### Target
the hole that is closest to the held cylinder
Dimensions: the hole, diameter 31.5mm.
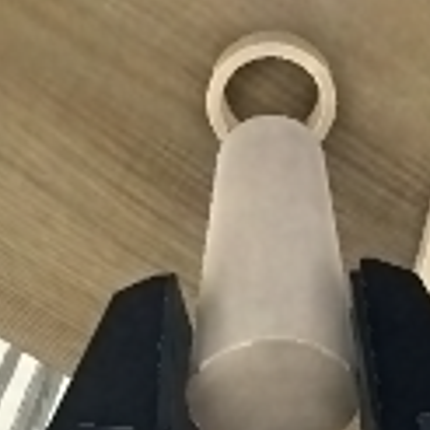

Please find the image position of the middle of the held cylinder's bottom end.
[270, 163]
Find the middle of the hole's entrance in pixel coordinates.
[271, 105]
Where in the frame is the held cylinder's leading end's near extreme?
[271, 114]
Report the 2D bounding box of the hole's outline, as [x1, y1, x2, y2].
[219, 56, 323, 152]
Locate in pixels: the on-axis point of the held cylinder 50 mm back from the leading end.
[273, 268]
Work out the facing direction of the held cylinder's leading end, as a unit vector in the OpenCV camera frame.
[0.05, -0.28, 0.96]
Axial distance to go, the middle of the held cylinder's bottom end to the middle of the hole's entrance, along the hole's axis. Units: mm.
Hard to tell from this far: roughly 24 to 47 mm. A closer look would settle it.
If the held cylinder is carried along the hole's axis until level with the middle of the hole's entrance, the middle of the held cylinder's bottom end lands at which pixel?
[271, 117]
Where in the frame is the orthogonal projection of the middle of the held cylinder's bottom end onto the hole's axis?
[271, 150]
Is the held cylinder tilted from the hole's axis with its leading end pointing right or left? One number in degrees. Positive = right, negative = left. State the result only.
-1.0
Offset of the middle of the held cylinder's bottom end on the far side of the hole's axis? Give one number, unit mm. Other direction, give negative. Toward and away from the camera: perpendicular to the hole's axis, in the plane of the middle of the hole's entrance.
4.0
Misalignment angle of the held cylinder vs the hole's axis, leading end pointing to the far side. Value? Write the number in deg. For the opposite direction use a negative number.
-0.3
